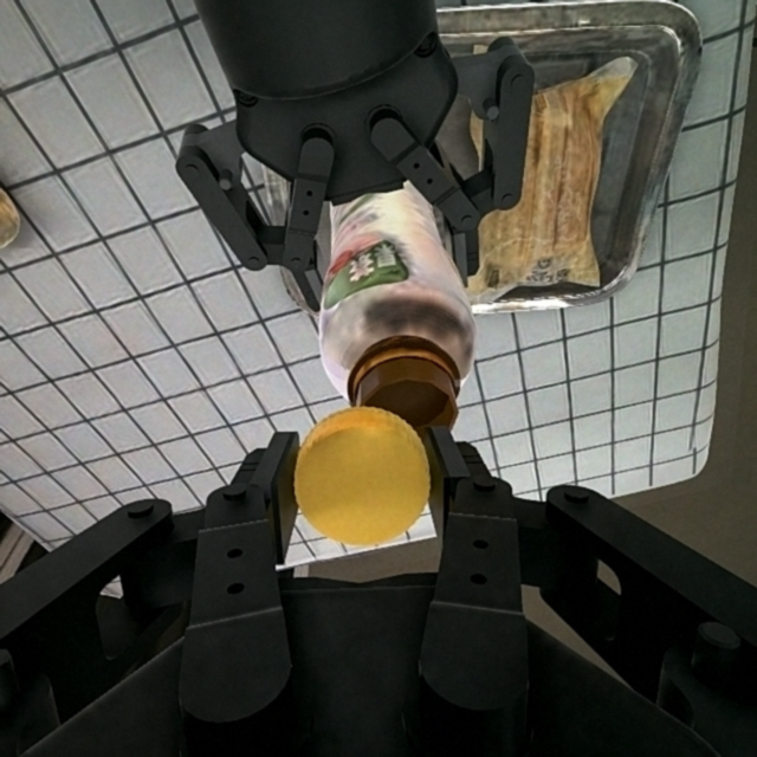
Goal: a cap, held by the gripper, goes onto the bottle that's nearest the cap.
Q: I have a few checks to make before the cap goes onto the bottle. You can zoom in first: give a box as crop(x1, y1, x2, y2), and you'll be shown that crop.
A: crop(220, 310, 540, 630)
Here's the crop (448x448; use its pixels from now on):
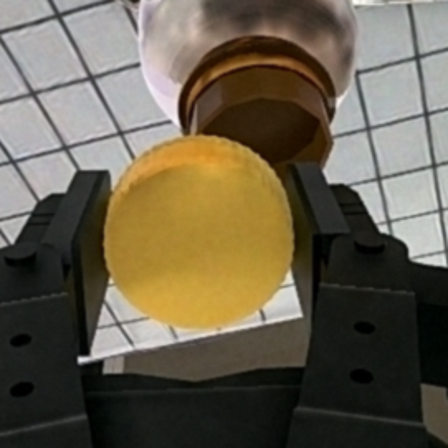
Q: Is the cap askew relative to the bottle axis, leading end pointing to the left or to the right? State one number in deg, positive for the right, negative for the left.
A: -1
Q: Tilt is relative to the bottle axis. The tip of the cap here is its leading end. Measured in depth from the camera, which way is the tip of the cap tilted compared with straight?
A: Away from the camera
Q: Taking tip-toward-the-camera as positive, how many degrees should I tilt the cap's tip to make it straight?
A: 22 degrees
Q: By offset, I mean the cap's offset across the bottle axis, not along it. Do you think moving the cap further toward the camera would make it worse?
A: No
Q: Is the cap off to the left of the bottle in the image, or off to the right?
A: It's off to the left.
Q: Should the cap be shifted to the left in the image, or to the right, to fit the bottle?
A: It should be shifted to the right.
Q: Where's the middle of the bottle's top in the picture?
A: (262, 149)
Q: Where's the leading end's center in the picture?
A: (199, 220)
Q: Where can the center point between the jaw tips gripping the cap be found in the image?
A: (199, 218)
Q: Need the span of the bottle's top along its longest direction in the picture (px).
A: 143
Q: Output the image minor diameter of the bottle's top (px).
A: 104
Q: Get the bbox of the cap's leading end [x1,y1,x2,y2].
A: [107, 133, 289, 300]
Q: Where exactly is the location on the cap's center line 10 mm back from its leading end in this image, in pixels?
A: (199, 241)
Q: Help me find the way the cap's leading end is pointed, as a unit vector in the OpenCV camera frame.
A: [-0.03, -0.27, 0.96]
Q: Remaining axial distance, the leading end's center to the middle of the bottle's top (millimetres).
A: 19.7 mm
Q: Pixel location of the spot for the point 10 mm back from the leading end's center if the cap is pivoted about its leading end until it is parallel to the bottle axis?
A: (200, 256)
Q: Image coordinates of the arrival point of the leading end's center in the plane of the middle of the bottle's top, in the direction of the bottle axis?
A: (197, 158)
